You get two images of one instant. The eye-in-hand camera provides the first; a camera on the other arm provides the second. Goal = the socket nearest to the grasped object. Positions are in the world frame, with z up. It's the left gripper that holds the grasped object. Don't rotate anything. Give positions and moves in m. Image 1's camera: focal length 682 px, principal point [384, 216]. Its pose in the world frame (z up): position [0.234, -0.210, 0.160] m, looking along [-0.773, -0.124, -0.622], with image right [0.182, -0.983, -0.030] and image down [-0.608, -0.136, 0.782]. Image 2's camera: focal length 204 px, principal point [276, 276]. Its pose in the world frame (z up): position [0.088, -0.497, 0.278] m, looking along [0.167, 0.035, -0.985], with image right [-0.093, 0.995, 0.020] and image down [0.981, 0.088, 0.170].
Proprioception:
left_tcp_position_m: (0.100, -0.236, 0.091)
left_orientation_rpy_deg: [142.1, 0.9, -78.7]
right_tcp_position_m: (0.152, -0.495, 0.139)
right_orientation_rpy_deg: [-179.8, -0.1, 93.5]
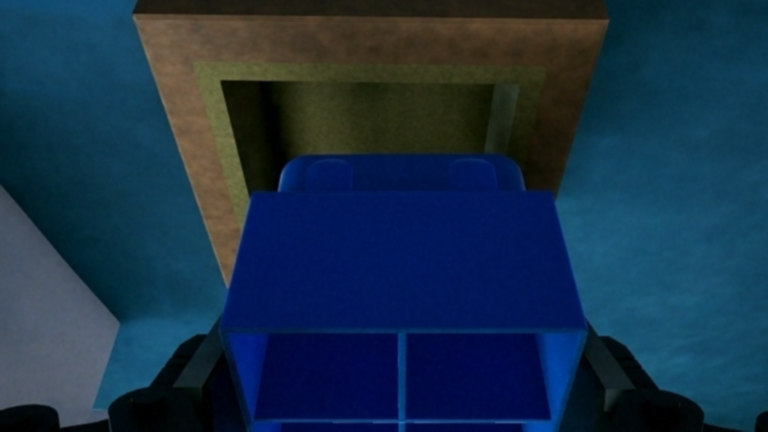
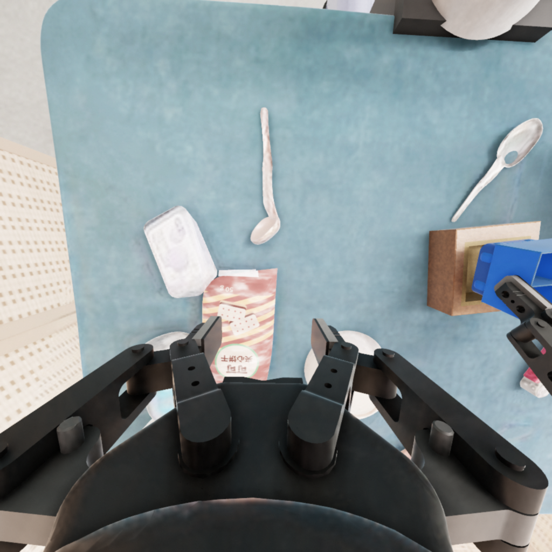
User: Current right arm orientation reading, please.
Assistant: [-179.8, -0.1, 93.5]
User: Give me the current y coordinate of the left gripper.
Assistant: -0.236
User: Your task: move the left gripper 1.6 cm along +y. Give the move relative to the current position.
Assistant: (0.000, 0.016, 0.000)
